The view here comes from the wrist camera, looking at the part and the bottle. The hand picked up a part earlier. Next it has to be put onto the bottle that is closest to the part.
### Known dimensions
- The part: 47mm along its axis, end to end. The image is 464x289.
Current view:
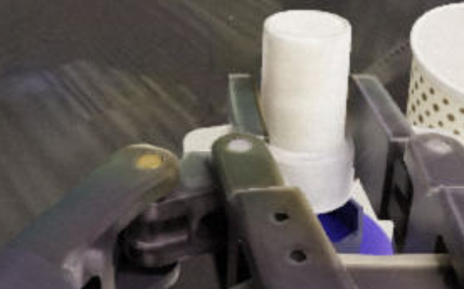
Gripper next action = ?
Swing the part's tail end 3 degrees right and 13 degrees closer to the camera, pivoting on its bottom. Shift the part 8.4 mm right and 4.6 mm farther from the camera. Then push it straight on.
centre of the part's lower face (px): (298, 183)
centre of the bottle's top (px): (325, 213)
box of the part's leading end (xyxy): [246, 155, 352, 215]
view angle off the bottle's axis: 40 degrees
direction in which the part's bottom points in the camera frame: [0.02, 0.92, 0.38]
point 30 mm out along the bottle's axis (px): (337, 139)
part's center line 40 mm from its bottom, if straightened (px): (312, 68)
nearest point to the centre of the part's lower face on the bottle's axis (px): (331, 176)
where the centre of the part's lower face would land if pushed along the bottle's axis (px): (294, 220)
